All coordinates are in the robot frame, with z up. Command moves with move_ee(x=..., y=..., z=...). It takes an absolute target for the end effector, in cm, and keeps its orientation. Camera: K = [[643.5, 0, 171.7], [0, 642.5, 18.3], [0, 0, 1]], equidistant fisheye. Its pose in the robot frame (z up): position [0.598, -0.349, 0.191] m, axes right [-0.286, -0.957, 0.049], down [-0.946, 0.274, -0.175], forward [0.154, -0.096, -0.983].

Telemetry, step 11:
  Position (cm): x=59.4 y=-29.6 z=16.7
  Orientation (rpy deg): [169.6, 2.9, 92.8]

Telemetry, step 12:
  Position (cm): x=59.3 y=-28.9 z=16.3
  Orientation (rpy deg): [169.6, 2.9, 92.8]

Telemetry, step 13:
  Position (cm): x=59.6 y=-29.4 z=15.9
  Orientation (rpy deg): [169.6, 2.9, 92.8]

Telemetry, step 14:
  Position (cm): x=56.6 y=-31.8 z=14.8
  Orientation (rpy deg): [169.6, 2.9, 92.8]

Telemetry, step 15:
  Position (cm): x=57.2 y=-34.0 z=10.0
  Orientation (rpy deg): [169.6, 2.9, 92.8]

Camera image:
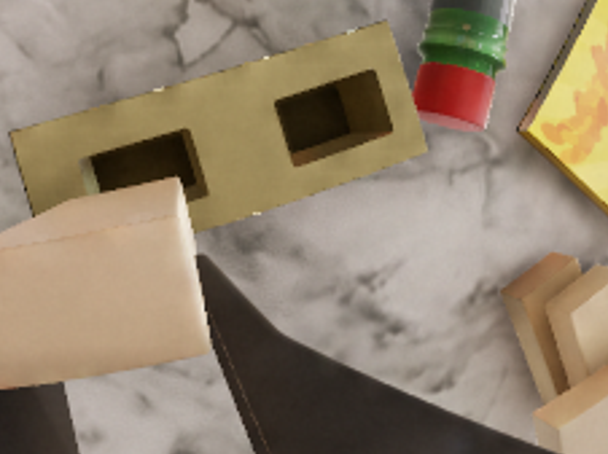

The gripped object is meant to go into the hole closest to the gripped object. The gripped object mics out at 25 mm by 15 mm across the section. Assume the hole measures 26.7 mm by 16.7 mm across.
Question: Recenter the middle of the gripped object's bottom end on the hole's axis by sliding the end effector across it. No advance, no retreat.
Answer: move_ee(x=58.0, y=-34.5, z=10.0)
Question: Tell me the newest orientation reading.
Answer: [169.6, 2.9, 92.8]
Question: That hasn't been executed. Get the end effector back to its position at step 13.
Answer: move_ee(x=59.6, y=-29.4, z=15.9)
